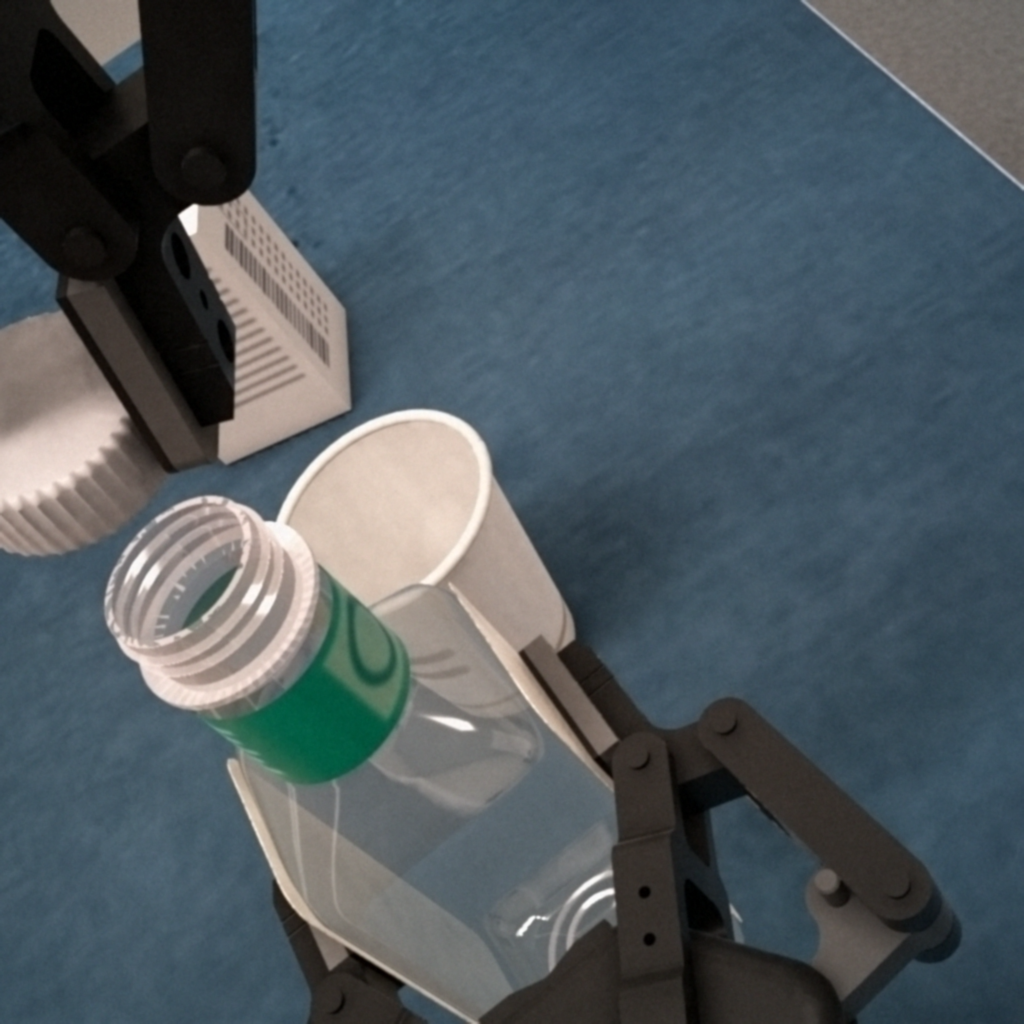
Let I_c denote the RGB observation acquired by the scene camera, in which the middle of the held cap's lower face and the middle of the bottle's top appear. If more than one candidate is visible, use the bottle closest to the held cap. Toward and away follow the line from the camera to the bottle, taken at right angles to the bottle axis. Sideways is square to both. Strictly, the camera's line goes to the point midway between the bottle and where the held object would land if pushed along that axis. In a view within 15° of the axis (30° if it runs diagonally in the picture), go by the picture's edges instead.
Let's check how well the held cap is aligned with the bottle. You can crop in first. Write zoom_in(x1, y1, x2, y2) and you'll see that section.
zoom_in(0, 250, 490, 740)
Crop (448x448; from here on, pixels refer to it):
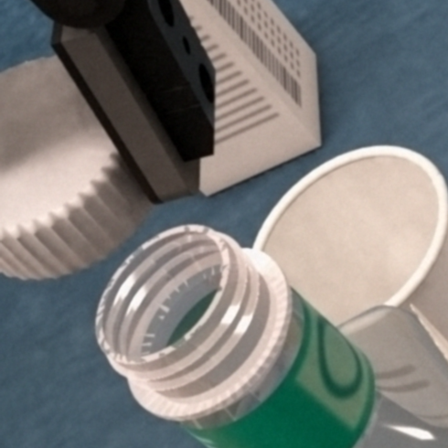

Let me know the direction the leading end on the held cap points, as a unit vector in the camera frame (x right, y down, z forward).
[0.23, 0.52, 0.83]

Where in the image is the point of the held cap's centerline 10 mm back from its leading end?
[37, 153]

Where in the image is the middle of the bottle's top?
[161, 292]

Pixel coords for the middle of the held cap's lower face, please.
[67, 186]

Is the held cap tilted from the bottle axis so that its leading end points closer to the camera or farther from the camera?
farther

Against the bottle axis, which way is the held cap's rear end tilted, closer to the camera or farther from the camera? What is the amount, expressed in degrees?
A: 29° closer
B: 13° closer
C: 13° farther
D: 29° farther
B

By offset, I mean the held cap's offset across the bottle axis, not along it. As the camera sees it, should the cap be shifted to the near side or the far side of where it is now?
the far side

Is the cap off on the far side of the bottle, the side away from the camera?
No

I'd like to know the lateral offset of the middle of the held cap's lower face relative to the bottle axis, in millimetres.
3.9 mm
